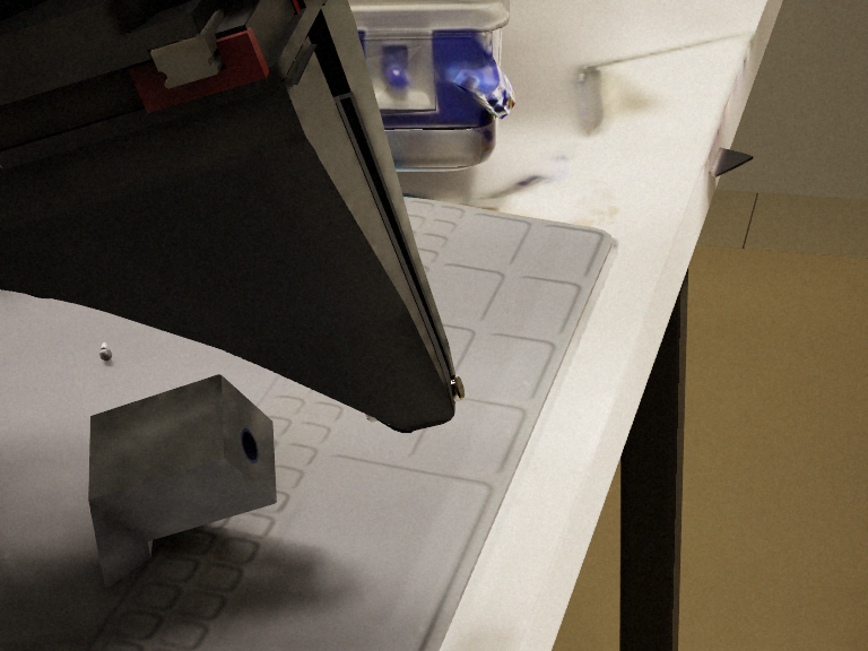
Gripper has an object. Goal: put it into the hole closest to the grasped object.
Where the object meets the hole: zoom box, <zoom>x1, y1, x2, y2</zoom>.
<zoom>150, 200, 540, 590</zoom>
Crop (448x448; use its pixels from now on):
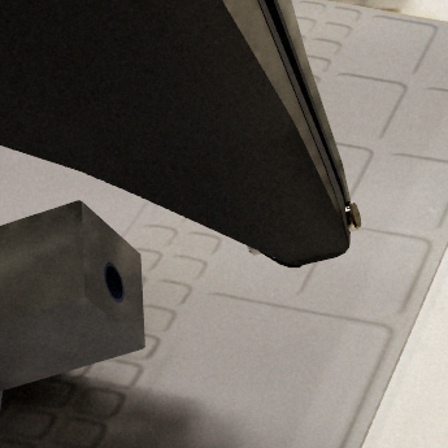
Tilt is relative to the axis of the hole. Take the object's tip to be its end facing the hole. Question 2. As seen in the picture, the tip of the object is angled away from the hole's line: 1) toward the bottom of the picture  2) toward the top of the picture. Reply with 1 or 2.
2
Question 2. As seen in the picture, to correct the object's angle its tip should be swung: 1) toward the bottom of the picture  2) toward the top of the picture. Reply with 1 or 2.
1
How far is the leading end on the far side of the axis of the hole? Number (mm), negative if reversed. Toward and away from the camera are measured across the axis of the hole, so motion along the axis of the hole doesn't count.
-0.3
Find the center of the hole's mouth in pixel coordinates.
[114, 282]
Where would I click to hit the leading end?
[249, 241]
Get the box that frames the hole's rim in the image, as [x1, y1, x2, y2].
[105, 265, 122, 299]
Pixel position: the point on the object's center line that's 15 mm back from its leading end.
[331, 221]
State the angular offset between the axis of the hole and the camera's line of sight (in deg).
66°
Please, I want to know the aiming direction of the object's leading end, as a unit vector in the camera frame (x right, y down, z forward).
[-0.94, 0.24, 0.26]
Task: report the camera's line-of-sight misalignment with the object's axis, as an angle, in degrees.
72°
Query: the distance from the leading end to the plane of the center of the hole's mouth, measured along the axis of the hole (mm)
26.2 mm
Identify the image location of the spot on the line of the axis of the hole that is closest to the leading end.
[249, 240]
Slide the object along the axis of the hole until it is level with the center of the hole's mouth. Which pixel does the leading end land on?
[113, 283]
